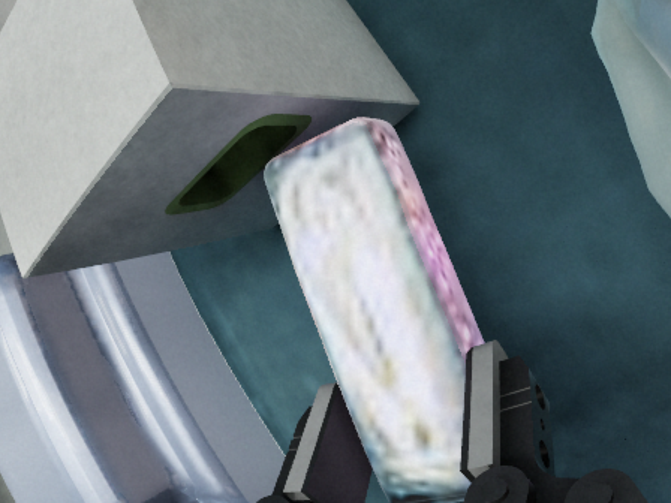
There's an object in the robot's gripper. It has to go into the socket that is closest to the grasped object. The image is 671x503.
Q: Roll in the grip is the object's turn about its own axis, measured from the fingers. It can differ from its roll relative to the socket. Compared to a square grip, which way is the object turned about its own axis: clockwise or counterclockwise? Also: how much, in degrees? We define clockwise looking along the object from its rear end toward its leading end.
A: Clockwise, 0.1 degrees

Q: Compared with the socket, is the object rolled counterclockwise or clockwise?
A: Clockwise

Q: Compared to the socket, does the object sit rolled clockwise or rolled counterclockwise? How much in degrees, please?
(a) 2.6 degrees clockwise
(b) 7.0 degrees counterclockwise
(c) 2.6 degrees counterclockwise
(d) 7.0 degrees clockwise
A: d

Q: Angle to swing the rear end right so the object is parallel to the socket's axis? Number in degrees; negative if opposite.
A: 11.5

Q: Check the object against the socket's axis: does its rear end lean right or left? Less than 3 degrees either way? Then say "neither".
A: Left

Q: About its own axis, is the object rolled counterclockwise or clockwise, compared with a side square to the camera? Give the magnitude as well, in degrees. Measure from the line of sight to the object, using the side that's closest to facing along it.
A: Counterclockwise, 25.0 degrees

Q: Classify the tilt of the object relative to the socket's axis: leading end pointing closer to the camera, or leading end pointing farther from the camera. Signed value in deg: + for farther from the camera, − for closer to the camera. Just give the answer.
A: -6.7

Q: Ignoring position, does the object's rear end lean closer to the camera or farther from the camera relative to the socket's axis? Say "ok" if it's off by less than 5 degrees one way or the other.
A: Farther

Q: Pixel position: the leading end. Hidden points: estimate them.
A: (323, 138)

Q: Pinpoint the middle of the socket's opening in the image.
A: (236, 167)

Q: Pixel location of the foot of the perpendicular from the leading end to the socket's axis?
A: (246, 184)

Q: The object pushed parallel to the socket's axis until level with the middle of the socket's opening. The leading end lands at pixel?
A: (313, 122)

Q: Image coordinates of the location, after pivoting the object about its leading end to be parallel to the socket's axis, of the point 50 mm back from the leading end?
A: (429, 299)

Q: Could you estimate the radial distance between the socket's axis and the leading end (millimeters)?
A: 24 mm
